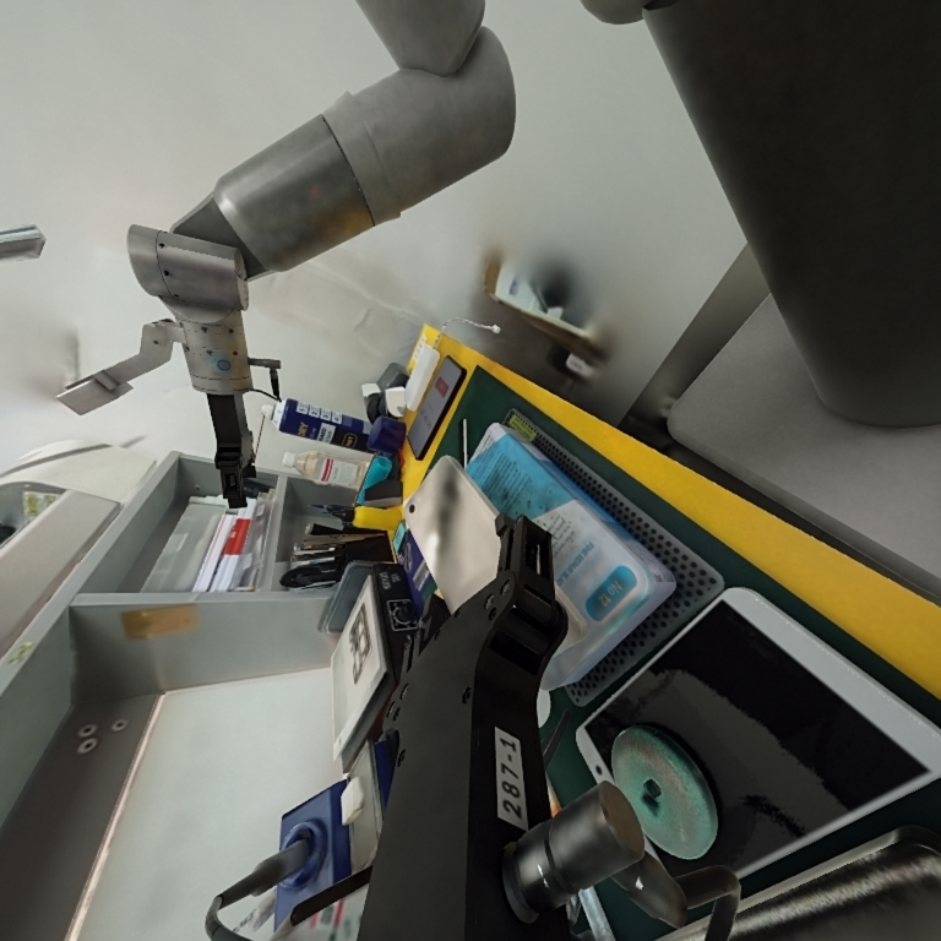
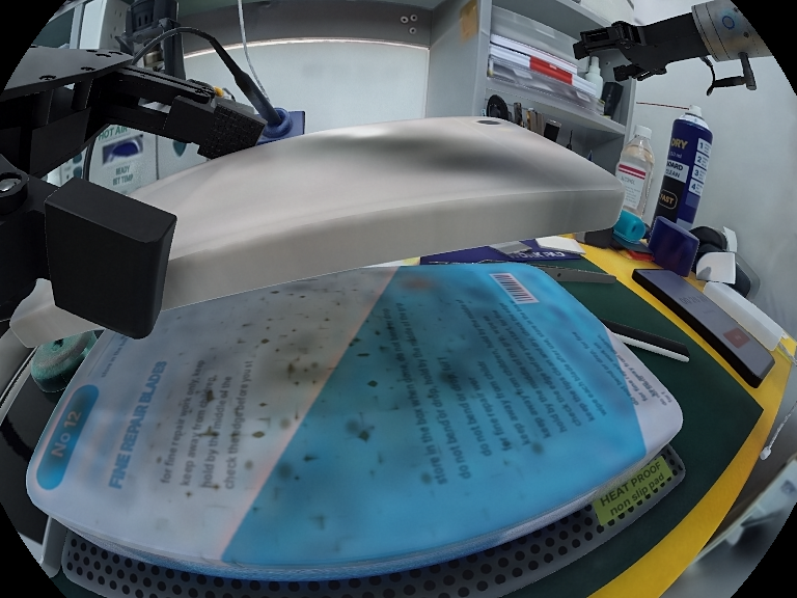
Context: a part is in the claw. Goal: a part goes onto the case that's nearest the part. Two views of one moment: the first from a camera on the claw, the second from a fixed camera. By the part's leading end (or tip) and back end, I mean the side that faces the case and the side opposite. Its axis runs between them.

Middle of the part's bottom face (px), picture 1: (474, 554)
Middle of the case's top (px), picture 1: (511, 528)
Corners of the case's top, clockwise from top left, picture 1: (493, 418), (661, 585), (540, 700), (445, 502)
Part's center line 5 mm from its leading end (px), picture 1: (470, 553)
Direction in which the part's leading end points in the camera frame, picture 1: [0.64, 0.25, 0.72]
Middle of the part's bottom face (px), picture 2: (268, 205)
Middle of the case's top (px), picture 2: (349, 353)
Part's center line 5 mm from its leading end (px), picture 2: (262, 186)
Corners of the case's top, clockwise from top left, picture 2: (141, 282), (534, 261), (695, 419), (13, 494)
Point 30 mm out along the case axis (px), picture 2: (346, 246)
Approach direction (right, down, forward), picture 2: [-0.06, 0.85, 0.52]
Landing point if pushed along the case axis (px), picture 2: (285, 331)
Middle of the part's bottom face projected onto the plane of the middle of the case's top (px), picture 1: (515, 556)

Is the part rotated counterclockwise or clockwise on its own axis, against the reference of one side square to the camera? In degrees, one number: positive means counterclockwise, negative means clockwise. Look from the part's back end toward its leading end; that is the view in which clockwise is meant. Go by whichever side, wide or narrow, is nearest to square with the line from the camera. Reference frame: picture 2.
-16

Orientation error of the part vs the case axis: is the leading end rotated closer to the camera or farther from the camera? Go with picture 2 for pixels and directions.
Farther

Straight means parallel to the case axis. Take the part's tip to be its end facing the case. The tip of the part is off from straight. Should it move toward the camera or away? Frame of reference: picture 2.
toward

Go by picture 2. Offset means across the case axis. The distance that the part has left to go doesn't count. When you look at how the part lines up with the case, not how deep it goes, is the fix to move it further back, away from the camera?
No

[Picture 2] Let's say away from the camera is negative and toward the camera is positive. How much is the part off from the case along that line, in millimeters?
-13 mm

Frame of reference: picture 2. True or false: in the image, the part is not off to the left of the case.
False

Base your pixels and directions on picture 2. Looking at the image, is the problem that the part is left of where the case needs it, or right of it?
It's left of it.

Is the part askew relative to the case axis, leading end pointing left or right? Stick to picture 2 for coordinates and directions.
Right

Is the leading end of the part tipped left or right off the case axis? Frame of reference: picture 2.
Right

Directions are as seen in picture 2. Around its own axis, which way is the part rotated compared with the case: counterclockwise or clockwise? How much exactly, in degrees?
0 degrees
